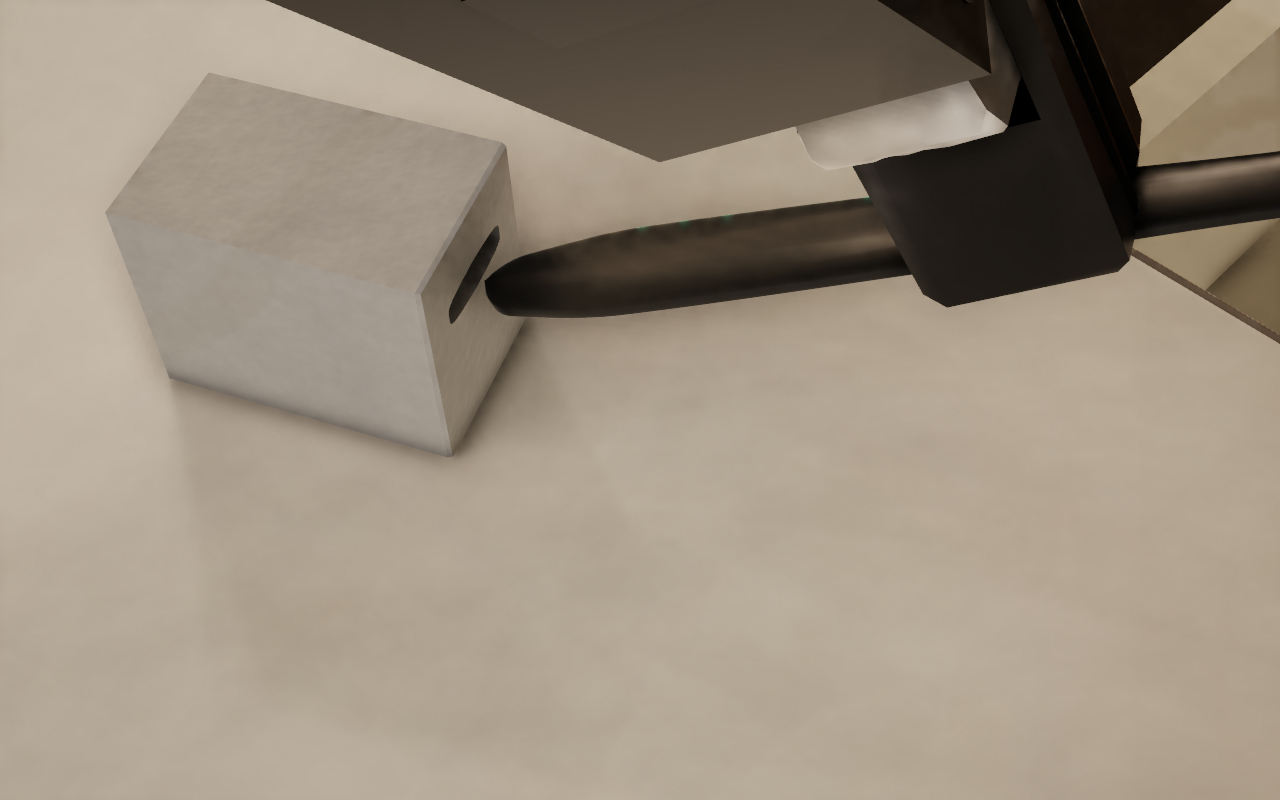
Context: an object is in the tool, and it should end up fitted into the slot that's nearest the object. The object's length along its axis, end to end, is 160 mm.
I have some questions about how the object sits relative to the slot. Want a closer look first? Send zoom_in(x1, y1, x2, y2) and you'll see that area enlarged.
zoom_in(280, 70, 770, 560)
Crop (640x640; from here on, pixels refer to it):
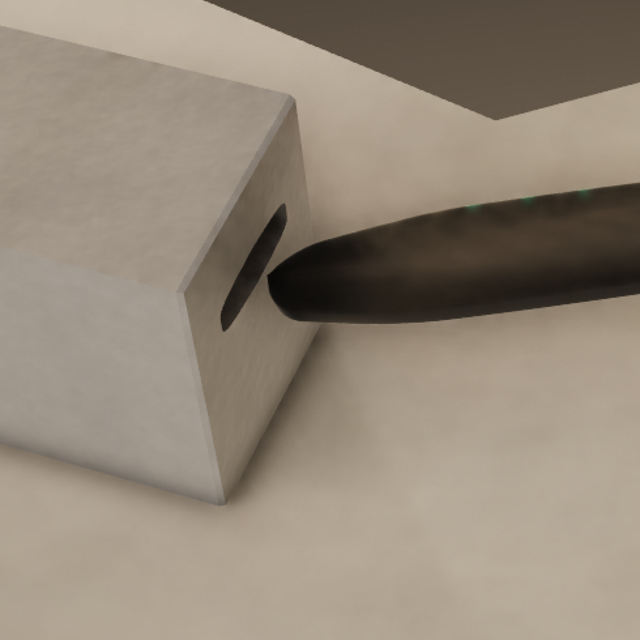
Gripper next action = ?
Tilt the object's back end 19.2° down in the image and 14.0° away from the camera, pivoting on its leading end. Move the object 1.3 mm up in the image and 1.4 mm toward the camera. Then slide it straight in.
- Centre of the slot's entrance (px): (254, 266)
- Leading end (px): (273, 286)
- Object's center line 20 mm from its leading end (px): (473, 258)
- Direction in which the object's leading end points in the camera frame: [-0.89, 0.09, 0.45]
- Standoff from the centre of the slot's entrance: 1.7 mm
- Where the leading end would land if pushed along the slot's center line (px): (256, 282)
